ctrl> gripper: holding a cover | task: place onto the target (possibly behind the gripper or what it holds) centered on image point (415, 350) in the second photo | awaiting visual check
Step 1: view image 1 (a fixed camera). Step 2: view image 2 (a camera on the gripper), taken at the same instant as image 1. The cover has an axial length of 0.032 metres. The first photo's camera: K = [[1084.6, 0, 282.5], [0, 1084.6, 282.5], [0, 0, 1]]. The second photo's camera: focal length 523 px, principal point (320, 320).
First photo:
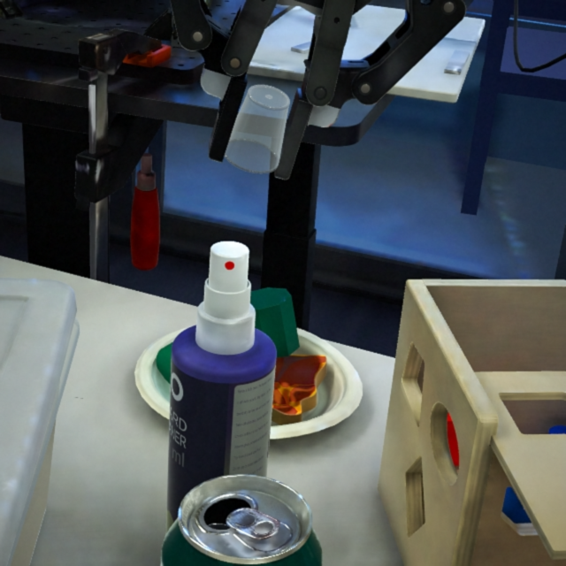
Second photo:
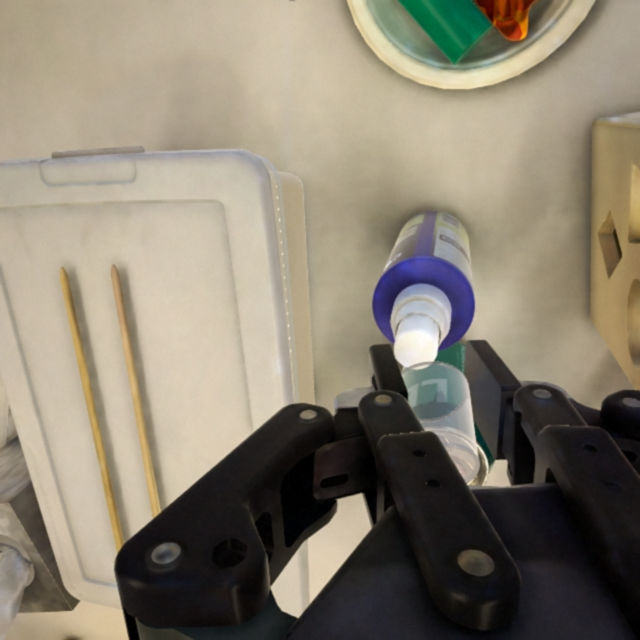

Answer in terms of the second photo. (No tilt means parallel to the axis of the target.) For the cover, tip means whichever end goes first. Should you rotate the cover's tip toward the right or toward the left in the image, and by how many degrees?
Toward the right, 12°
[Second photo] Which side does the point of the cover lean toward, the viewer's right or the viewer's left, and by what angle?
The viewer's left, 12°
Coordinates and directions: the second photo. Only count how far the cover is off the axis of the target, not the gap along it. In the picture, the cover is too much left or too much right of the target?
Too much right
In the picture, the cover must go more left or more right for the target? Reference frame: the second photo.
More left
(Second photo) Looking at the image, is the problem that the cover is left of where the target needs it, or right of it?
It's right of it.
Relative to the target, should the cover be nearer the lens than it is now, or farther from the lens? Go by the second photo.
Farther
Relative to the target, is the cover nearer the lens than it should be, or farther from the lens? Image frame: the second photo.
Nearer
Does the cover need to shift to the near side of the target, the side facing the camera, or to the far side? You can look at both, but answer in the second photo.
far
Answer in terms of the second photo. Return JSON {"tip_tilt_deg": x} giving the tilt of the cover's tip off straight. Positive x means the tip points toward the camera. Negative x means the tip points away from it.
{"tip_tilt_deg": 12}
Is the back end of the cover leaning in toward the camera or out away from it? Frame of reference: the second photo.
away
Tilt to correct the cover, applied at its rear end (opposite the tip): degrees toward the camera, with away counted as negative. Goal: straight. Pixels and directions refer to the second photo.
12°
